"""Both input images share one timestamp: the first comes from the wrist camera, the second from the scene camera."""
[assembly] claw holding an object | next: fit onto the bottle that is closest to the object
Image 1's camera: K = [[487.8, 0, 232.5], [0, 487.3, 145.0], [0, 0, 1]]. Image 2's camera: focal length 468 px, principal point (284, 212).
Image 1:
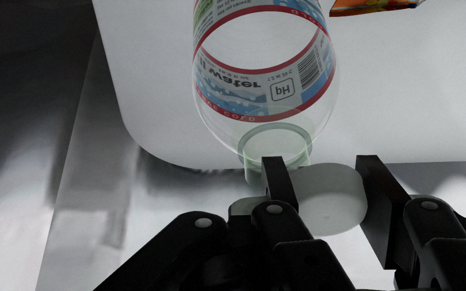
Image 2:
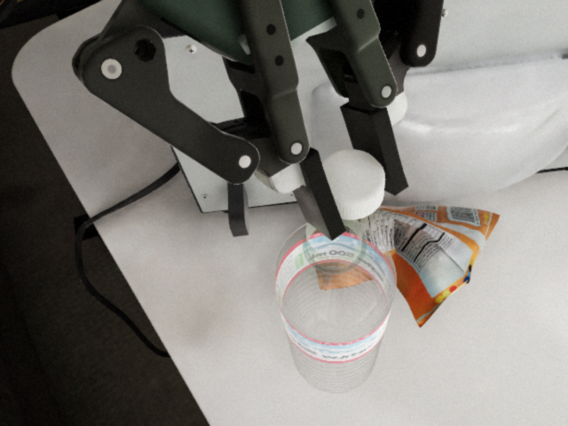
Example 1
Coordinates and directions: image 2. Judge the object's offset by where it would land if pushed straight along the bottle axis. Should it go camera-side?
Yes.
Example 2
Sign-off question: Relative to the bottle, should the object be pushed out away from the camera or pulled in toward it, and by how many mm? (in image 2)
In toward the camera, 13.0 mm
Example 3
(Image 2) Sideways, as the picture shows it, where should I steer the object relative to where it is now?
Further left
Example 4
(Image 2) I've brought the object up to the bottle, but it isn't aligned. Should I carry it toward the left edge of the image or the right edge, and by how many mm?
The left edge, 6.0 mm
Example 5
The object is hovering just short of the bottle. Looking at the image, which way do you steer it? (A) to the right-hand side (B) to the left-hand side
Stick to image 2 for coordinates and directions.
B
